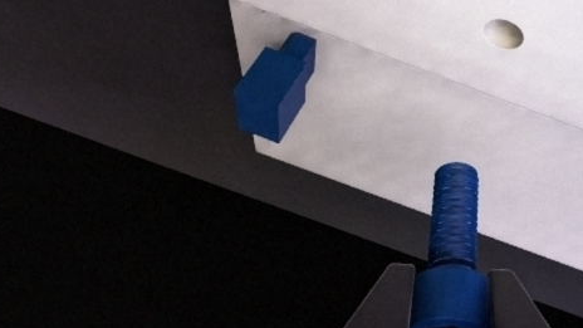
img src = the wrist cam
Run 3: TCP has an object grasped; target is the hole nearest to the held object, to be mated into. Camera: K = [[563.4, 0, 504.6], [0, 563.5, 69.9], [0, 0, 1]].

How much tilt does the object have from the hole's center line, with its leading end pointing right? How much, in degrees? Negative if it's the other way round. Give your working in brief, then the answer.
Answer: Leading end at (456, 175)
20 mm back along its center line: (451, 280)
If it were straight, that would be at (419, 280)
The difference has a component of 30.0 px right
At about 6.24 px/mm, that's 30.0 / 6.24 = 4.8 mm
Its rear end leans asin(4.8 / 20) = 14° that way, so its leading end points left
=> -14

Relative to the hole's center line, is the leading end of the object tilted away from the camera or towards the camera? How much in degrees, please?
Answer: 7° away

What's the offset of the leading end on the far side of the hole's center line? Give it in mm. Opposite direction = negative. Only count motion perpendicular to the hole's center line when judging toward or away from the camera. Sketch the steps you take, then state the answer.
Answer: Leading end at (456, 175), hole at (503, 35)
Gap along the axis ≈ 35.4 mm
Pushed straight in, it lands at (504, 41)
Its miss has a component of 5.2 px away from the camera
Scale that way ≈ 3.05 px/mm
Offset = 5.2 / 3.05 = 1.7 mm
=> 1.7

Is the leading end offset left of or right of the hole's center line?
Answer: Right

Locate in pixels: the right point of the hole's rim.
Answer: (522, 42)

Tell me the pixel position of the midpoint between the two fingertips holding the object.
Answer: (457, 279)

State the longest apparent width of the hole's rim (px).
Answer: 40

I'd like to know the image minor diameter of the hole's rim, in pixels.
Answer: 28

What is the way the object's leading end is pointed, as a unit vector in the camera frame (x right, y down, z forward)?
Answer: [-0.02, -0.71, 0.70]

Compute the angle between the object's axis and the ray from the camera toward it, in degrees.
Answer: 56

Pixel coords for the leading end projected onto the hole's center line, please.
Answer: (454, 169)
